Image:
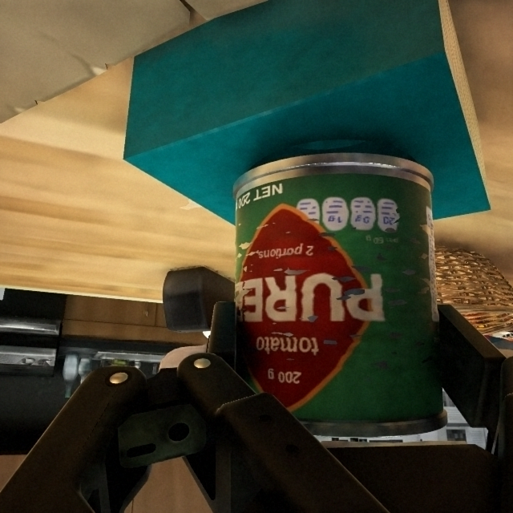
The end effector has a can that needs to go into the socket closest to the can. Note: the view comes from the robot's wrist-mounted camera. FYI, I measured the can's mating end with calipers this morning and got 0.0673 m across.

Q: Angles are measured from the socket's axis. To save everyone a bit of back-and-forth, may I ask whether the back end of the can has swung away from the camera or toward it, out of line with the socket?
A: Away
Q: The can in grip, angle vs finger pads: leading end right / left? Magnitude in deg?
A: 0°
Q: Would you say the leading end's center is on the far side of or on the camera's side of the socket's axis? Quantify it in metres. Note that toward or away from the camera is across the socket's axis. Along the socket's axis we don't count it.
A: camera's side, 0.0186 m
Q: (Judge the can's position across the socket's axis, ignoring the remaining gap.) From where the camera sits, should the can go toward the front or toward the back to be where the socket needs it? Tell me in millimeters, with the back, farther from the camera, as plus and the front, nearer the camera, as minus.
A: +18.6 mm
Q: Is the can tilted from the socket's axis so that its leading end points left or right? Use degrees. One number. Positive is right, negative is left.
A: 1
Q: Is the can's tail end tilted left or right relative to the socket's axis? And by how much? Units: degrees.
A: left, 1°
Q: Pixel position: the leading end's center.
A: [330, 188]
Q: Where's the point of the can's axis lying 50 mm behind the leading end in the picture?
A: [333, 334]
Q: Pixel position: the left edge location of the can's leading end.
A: [235, 192]
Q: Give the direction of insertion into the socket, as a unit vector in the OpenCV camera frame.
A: [0.01, -0.95, 0.31]
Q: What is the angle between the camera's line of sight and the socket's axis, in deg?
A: 64°
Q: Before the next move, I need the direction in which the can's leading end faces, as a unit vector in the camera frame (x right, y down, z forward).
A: [0.01, -0.99, 0.16]
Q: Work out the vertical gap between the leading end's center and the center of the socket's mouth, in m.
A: 0.0096 m
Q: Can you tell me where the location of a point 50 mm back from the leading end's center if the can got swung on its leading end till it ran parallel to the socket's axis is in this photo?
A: [335, 332]
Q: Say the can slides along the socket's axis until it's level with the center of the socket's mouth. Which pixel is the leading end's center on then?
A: [329, 163]
